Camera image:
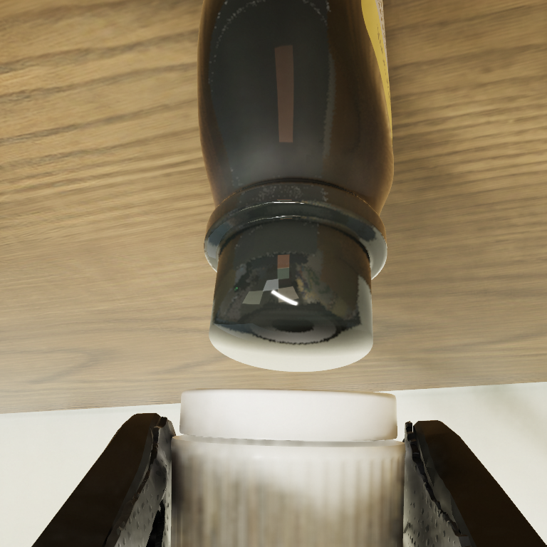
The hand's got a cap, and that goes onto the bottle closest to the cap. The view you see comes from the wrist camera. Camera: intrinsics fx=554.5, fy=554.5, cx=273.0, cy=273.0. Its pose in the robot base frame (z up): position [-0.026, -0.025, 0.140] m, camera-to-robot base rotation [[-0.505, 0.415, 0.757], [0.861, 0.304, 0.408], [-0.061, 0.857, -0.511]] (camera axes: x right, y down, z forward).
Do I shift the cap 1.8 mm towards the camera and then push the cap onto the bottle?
Not yet. That move goes the wrong way. Tilt the cap's back end 17° towards the camera, pivoting on its leading end. Move the cap 1.8 mm away from the camera. Then slide it straight on.

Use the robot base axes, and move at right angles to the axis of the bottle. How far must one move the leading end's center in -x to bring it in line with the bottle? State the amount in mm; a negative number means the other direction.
-1.6

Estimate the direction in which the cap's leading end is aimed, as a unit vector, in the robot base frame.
[-0.23, -0.18, -0.96]

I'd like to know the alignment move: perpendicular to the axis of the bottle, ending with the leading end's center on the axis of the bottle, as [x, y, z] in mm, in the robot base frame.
[1.6, 0.9, 0.0]

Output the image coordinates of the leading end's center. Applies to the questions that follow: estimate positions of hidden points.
(288, 392)

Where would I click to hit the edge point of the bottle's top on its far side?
(288, 372)

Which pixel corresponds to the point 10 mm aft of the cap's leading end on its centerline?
(287, 469)

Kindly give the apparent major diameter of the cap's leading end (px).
214

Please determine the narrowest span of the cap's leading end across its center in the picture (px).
7

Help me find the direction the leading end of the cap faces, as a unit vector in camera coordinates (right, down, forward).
[0.02, -0.97, 0.24]

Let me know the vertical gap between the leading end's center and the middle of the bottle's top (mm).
8.2

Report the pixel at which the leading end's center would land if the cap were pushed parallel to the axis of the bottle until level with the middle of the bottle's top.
(291, 337)
